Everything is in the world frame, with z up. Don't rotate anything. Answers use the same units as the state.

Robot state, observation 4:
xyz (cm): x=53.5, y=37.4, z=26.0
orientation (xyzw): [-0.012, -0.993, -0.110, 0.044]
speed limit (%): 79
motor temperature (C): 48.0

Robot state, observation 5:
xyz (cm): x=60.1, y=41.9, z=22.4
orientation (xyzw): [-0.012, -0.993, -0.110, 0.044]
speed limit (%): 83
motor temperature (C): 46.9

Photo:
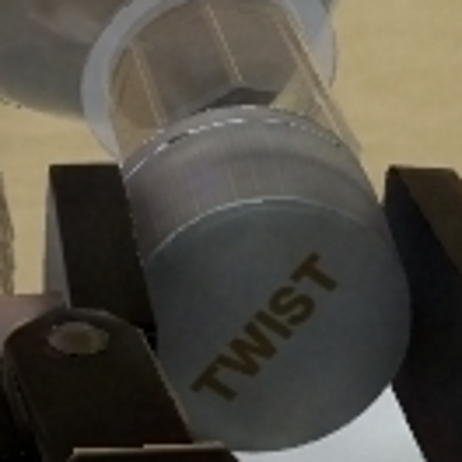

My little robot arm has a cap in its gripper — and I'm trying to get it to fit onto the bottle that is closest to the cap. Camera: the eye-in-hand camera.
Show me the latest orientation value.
[-0.012, -0.993, -0.110, 0.044]
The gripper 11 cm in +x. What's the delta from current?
x=11.0, y=0.0, z=0.0
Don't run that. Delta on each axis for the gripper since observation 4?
x=6.6, y=4.5, z=-3.6
